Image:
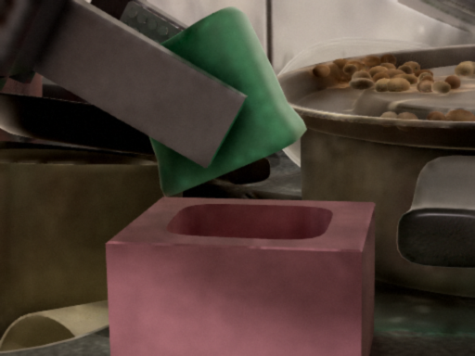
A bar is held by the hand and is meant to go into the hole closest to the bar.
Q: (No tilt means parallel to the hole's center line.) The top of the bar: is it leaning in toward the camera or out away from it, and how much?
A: Out away from the camera, 5 degrees

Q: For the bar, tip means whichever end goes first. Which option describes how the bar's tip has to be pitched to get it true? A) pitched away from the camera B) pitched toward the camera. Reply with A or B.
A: A

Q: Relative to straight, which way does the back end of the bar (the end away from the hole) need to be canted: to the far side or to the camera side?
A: Camera side

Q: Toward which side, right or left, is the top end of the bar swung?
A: left

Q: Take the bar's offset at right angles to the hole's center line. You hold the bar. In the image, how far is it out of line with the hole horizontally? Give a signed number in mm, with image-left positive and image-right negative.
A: +4.2 mm
